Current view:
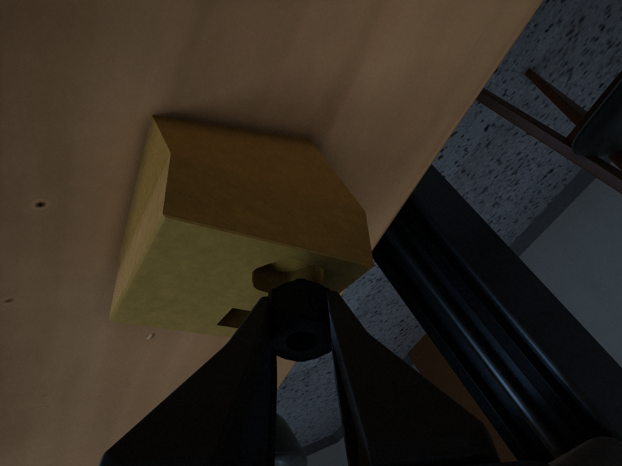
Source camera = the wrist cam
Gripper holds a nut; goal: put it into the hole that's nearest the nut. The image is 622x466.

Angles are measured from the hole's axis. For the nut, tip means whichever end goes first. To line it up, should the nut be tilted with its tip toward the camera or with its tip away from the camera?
Tilt it 15.6° with its tip toward the camera.

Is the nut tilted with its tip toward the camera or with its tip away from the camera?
It's tilted 15.6° with its tip away from the camera.

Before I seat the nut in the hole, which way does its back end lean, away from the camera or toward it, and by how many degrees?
Toward the camera, by 15.6 degrees.

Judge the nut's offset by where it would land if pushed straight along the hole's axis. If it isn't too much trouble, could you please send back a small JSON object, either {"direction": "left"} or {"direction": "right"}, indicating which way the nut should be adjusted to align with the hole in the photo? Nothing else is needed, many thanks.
{"direction": "left"}

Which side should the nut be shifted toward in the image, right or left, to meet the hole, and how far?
Left, 3.4 mm

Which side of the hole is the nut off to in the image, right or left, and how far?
Right, 3.4 mm
